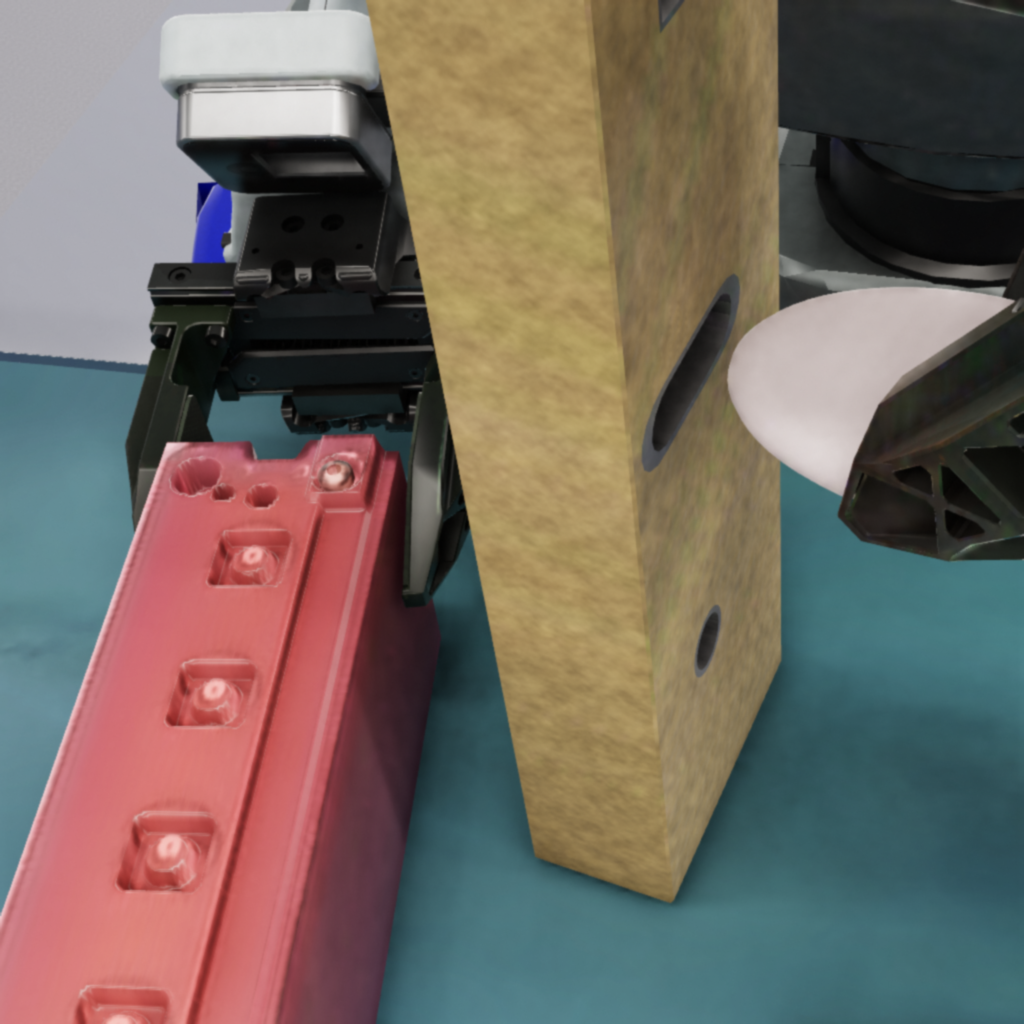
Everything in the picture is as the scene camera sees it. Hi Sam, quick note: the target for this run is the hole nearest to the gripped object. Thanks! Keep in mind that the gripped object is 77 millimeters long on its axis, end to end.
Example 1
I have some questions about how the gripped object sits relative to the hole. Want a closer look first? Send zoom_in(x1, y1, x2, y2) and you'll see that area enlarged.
zoom_in(630, 200, 990, 560)
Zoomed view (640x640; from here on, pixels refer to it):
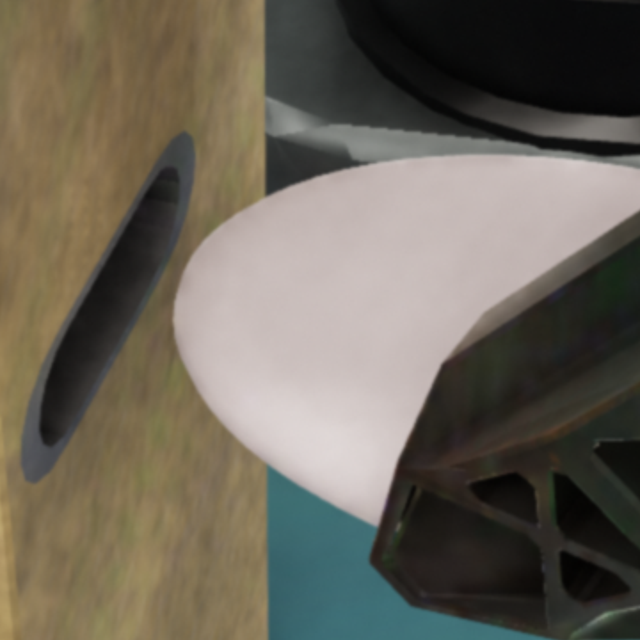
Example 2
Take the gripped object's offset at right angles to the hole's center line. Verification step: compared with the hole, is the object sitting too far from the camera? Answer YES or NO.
YES
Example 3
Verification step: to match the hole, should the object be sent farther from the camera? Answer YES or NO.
NO
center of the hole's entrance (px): (112, 302)
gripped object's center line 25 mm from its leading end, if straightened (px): (459, 304)
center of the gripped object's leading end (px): (200, 252)
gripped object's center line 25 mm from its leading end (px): (436, 320)
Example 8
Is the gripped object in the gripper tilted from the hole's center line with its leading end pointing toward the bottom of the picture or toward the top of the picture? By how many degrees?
up, 4 deg
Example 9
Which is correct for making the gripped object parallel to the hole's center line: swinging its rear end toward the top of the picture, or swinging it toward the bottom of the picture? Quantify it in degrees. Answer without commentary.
up, 4 deg
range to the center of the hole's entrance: 28.0 cm
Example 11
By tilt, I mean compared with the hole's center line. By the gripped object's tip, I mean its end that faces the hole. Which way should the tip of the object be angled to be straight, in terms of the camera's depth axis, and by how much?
Toward the camera, 12°
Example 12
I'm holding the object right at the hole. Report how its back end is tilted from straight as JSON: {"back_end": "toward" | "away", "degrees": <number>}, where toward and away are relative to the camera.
{"back_end": "toward", "degrees": 12}
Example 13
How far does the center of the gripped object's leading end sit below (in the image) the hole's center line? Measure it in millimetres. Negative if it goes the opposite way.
-6.3
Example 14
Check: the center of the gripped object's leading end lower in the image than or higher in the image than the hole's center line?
higher
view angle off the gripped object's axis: 62 deg
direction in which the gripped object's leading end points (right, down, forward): [-0.78, -0.30, 0.55]
